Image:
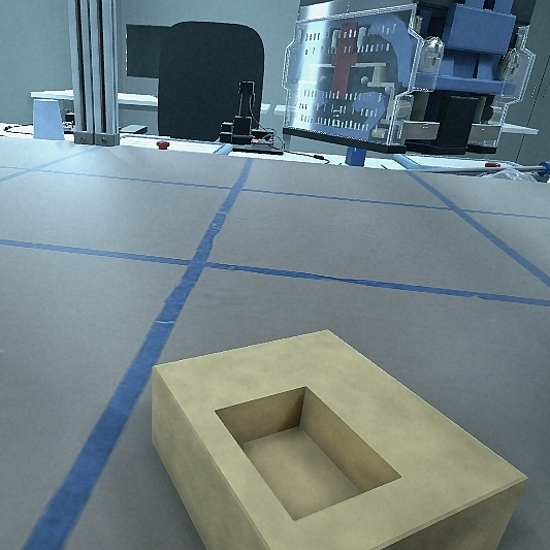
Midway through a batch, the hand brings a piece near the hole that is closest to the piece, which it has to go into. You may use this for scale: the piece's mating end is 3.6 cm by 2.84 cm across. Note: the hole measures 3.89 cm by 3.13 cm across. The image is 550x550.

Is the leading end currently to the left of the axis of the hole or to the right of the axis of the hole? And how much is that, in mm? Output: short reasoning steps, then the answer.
Leading end at [381, 143], hole at [301, 441]
Gap along the axis ≈ 73.3 mm
Pushed straight in, it lands at [325, 424]
Its miss has a component of 20.3 px to the right
Scale that way ≈ 3.91 px/mm
Offset = 20.3 / 3.91 = 5.2 mm
=> 5.2 mm right

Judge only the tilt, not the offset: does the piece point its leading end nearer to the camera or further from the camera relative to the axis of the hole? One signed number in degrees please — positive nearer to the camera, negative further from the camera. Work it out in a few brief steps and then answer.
Leading end at [381, 143]
20 mm back along its center line: [402, 33]
If it were straight, that would be at [403, 33]
The difference has a component of 0.3 px further from the camera
At about 0.56 px/mm, that's 0.3 / 0.56 = 0.5 mm
Its top leans asin(0.5 / 20) = 1° that way, so its leading end points nearer to the camera
=> 1

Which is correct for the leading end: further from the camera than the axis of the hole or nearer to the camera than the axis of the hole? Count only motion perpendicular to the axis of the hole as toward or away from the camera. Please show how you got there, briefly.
Leading end at [381, 143], hole at [301, 441]
Gap along the axis ≈ 73.3 mm
Pushed straight in, it lands at [325, 424]
Its miss has a component of 22.7 px further from the camera
Scale that way ≈ 2.46 px/mm
Offset = 22.7 / 2.46 = 9.2 mm
=> further
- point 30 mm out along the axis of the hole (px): [319, 340]
